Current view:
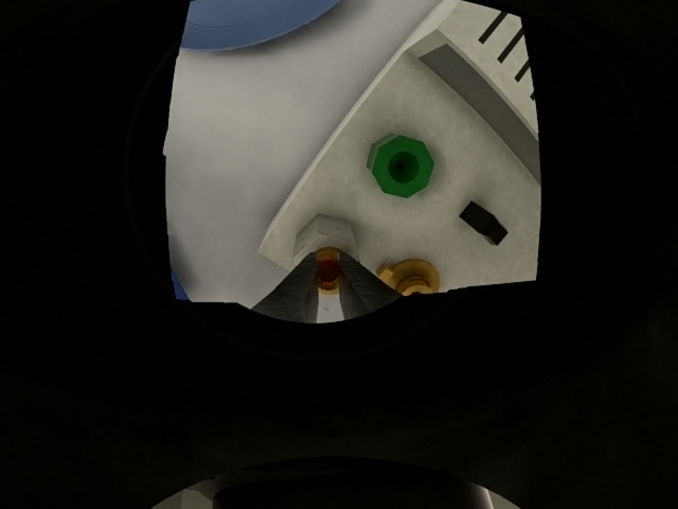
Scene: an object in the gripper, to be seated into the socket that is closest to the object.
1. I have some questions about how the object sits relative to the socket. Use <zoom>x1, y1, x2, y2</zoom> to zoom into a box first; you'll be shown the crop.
<zoom>270, 190, 380, 300</zoom>
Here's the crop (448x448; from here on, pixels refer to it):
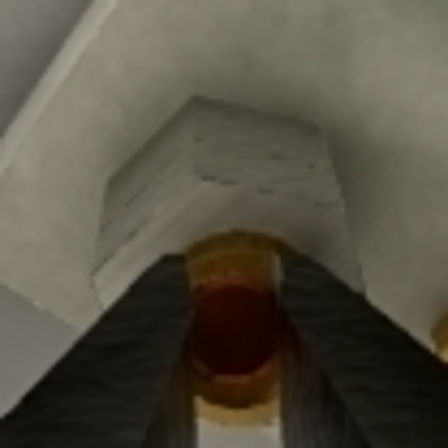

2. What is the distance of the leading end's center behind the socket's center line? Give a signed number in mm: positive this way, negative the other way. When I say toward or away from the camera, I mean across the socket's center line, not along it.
-8

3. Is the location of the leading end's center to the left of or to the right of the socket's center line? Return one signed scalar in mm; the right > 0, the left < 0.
-1

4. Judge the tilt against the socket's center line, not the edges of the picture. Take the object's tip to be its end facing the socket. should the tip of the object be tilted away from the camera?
no

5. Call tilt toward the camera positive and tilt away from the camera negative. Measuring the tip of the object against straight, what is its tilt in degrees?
-23°
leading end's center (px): [232, 324]
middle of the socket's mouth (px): [239, 358]
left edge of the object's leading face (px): [180, 327]
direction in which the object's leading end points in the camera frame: [-0.07, -0.06, 1.00]
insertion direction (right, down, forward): [-0.06, -0.44, 0.90]
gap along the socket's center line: 6 mm
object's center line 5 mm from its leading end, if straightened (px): [233, 346]
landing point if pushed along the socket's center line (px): [231, 300]
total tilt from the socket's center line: 23 degrees
